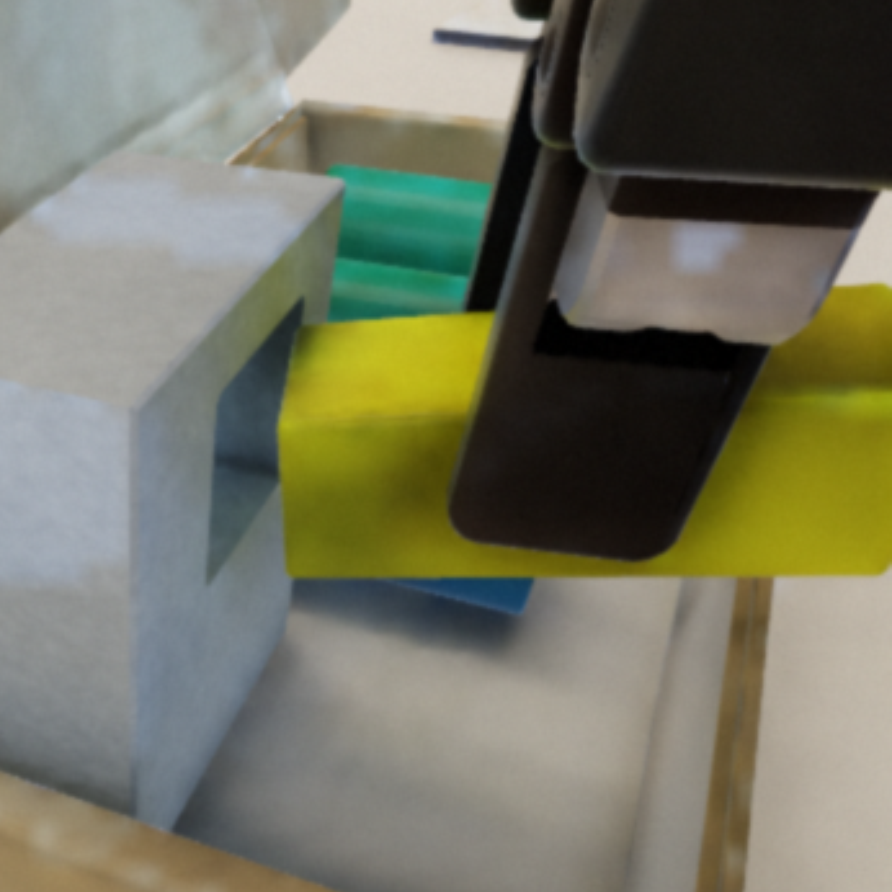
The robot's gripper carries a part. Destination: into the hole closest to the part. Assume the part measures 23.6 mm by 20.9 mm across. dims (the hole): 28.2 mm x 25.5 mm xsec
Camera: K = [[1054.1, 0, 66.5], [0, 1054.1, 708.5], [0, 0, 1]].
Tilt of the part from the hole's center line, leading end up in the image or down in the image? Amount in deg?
down, 14.3°
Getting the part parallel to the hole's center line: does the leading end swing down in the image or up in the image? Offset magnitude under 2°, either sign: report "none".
up
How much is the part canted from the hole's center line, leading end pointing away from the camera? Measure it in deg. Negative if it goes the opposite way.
-7.7
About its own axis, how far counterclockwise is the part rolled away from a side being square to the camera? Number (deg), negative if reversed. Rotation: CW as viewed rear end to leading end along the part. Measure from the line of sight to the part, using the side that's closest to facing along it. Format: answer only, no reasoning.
31.3
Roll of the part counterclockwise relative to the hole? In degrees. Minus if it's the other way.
1.9
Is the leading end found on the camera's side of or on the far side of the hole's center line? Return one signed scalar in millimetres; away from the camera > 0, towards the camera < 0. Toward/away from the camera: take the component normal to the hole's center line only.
0.1
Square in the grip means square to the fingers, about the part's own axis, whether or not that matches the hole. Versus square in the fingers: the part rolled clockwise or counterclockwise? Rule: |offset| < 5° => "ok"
ok
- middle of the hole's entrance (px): (255, 441)
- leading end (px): (289, 451)
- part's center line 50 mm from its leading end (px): (774, 432)
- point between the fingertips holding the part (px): (547, 460)
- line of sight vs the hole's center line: 74.7°
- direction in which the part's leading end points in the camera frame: [-0.95, -0.03, 0.30]
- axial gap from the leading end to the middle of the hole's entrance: 4.4 mm
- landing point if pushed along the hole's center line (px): (255, 443)
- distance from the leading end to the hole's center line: 0.3 mm
